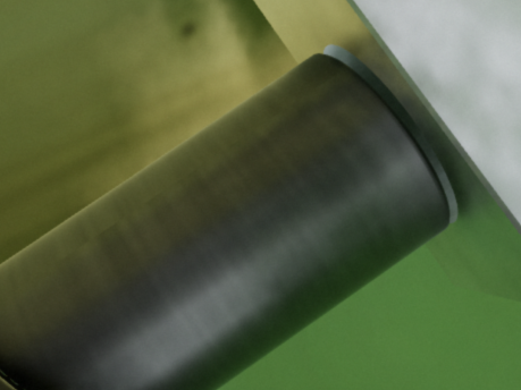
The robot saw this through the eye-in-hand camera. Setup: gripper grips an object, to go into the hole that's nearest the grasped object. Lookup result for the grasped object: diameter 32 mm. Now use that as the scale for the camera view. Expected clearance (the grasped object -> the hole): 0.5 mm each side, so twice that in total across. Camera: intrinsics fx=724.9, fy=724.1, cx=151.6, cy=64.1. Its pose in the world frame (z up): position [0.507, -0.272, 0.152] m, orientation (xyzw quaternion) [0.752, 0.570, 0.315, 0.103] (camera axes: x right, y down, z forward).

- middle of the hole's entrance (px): [385, 132]
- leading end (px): [377, 138]
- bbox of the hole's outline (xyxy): [323, 44, 457, 223]
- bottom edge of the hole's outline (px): [450, 223]
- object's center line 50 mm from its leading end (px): [102, 327]
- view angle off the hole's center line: 75.8°
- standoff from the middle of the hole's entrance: 2 mm
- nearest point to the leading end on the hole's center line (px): [372, 141]
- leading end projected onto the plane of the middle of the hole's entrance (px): [390, 130]
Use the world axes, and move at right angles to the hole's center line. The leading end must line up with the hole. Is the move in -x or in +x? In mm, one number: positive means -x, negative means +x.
-3
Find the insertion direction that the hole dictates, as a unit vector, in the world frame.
[-0.27, 0.96, 0.00]
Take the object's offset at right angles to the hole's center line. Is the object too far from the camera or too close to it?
Too close to the camera, by 4 mm.
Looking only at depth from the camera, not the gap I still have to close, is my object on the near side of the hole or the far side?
It's on the near side.
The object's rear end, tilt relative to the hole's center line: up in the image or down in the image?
down
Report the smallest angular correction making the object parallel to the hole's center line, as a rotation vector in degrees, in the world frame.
[2, 1, 0]
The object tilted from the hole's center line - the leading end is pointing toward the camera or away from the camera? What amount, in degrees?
away, 1.7°
